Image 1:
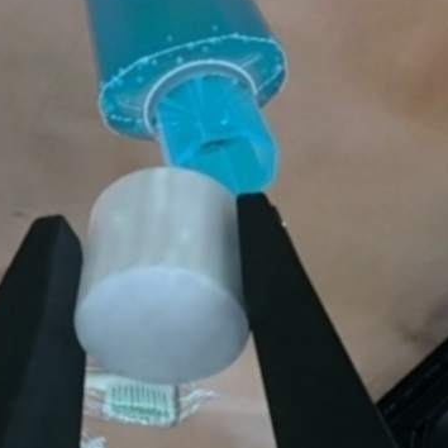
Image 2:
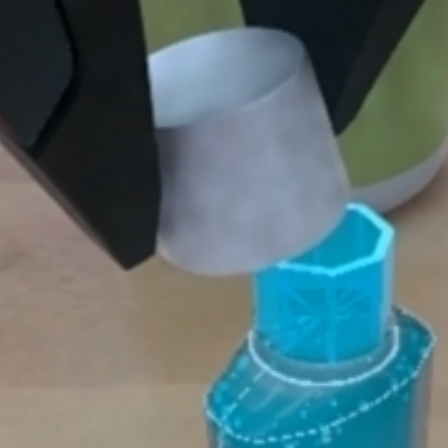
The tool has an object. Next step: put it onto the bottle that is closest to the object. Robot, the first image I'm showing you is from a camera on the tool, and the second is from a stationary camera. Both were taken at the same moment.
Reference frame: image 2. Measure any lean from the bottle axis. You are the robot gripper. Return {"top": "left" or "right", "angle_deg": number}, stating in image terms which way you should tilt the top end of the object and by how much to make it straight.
{"top": "right", "angle_deg": 13.9}
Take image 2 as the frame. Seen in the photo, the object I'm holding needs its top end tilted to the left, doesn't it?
No
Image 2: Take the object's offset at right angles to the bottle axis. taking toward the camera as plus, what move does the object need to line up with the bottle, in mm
-7 mm
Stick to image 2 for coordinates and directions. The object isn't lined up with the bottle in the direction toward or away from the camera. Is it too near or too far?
Too near
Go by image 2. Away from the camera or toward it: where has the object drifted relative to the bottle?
Toward it
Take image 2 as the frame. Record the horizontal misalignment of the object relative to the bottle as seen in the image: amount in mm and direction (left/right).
8 mm left
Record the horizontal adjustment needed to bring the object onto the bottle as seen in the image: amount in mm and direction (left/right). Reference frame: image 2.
8 mm right
